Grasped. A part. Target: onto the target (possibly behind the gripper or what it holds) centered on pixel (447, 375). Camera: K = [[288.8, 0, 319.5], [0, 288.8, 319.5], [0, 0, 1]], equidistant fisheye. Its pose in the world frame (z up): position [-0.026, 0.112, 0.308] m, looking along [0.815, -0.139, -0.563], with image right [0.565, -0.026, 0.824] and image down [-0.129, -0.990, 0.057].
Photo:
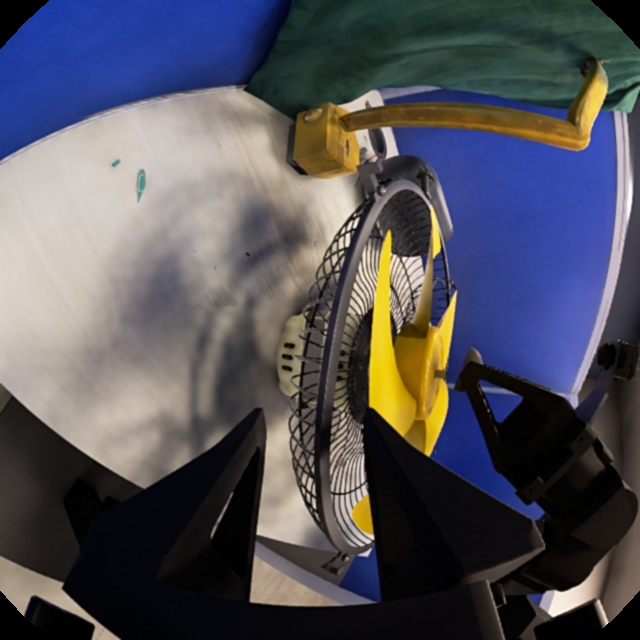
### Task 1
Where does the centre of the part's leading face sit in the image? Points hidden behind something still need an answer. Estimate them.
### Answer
(462, 369)

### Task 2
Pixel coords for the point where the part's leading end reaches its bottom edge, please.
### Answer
(453, 390)

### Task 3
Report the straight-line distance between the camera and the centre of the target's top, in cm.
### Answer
23.8 cm

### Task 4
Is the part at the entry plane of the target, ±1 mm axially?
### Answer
no

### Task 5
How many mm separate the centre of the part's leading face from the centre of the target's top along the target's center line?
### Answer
11.8 mm

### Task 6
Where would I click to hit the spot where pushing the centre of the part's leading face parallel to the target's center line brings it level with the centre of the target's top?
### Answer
(448, 367)

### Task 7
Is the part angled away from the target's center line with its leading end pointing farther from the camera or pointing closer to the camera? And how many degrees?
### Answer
3° closer

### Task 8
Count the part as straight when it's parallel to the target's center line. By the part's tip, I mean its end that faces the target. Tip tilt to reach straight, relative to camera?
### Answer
3° away from the camera.

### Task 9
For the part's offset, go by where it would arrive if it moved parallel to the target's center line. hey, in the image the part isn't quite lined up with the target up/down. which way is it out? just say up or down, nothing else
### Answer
up

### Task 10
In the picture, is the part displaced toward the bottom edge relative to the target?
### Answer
No

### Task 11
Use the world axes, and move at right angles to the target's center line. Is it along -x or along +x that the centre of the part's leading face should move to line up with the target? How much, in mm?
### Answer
Can't tell exactly from this view: probably between 4.0 mm -x and 6.0 mm +x. A closer look or another angle would help.

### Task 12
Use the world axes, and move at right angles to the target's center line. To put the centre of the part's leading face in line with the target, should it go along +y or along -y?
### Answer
-y

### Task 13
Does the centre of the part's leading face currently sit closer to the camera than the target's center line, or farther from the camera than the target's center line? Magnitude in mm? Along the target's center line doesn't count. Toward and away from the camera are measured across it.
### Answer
Unclear from this view: somewhere between 9.0 mm closer and 15.0 mm farther. A closer look or another angle would help.

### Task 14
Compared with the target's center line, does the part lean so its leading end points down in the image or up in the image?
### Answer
up

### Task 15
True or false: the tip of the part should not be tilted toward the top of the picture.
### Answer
True

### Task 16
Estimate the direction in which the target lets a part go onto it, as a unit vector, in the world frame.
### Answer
[0.00, 0.00, -1.00]

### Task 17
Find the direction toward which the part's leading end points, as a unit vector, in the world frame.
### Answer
[0.03, 0.27, -0.96]
